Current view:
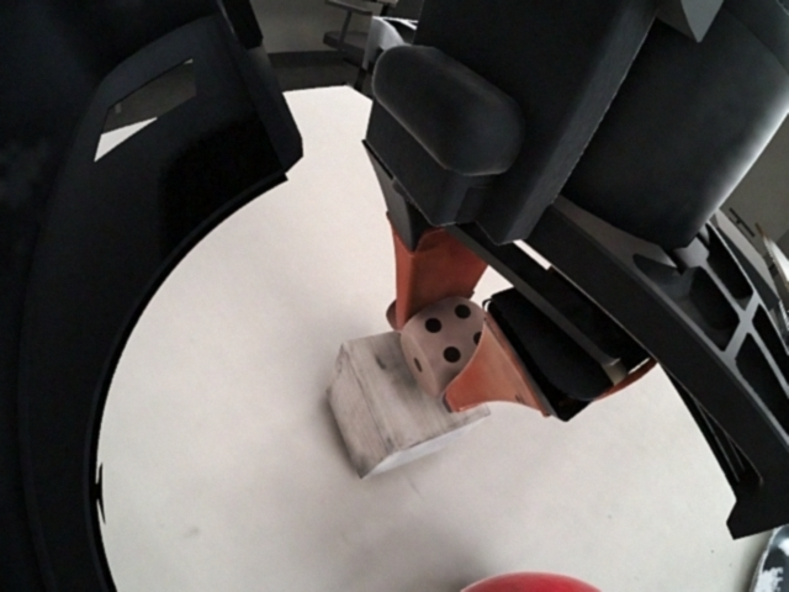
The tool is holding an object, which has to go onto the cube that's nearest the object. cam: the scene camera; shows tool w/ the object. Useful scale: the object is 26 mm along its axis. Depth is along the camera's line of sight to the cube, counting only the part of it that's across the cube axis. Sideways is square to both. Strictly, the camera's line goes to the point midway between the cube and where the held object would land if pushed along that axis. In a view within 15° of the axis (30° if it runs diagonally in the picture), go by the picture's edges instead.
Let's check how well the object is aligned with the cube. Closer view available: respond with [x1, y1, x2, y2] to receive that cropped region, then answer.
[180, 232, 540, 592]
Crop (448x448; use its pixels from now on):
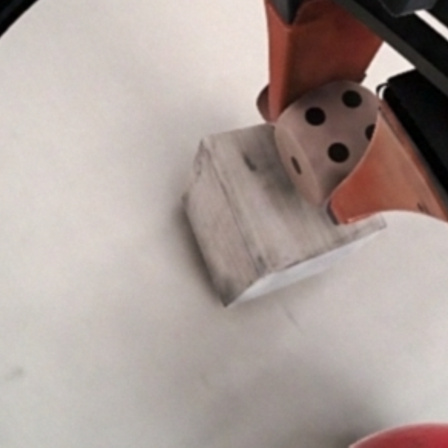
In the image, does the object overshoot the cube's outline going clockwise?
No.
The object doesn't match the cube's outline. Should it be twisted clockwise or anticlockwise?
clockwise
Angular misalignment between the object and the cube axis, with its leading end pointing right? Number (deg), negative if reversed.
7
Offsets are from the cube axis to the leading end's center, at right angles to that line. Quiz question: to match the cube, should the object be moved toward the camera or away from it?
Toward it
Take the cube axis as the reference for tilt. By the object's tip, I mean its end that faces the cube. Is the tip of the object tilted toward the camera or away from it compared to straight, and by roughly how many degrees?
Away from the camera, 14°
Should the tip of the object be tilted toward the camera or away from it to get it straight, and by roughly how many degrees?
Toward the camera, 14°
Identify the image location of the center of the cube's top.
(297, 183)
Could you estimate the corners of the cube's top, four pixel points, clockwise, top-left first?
(200, 135), (325, 108), (389, 226), (260, 278)
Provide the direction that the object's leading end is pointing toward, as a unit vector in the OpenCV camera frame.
[-0.05, 0.53, 0.84]
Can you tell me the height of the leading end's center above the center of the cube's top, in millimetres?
9.3
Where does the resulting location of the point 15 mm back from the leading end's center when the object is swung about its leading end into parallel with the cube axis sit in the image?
(349, 137)
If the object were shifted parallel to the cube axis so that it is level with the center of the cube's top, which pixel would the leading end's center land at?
(317, 176)
